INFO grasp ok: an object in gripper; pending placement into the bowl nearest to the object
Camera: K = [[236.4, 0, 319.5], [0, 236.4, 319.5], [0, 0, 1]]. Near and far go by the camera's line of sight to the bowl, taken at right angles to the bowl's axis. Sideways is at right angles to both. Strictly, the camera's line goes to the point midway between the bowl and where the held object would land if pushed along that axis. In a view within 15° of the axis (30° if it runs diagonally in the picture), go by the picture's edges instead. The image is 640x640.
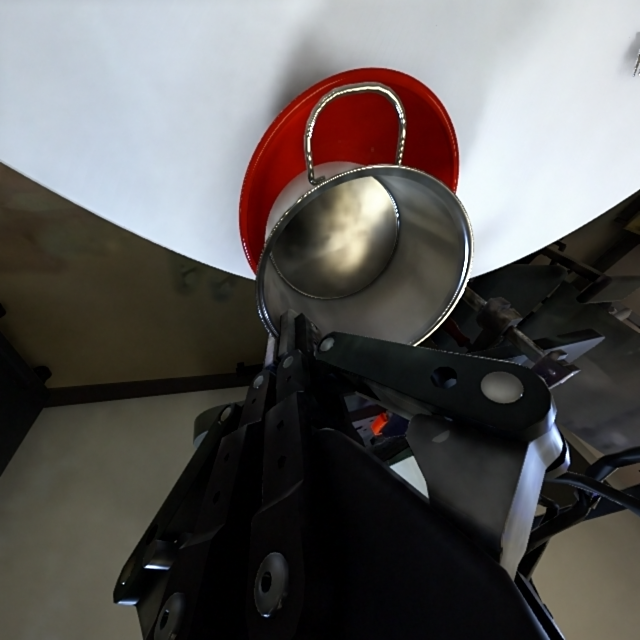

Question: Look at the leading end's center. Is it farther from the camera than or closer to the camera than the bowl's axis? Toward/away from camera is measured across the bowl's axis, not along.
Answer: closer
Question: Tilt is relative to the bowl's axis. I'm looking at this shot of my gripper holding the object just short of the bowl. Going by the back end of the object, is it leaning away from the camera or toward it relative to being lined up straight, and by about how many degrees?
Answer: Toward the camera, 12.3°
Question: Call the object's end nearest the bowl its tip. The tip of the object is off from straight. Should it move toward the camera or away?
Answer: toward
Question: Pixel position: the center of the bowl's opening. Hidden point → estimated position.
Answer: [356, 230]
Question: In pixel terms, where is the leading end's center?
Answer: [334, 242]
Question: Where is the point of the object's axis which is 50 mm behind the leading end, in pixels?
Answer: [355, 275]
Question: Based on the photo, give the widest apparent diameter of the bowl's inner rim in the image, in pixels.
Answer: 242 px
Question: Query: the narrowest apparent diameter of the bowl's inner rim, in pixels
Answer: 189 px
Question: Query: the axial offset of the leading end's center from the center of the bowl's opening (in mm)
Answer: 14.6 mm
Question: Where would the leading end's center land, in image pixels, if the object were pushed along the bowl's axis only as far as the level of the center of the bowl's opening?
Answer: [328, 232]
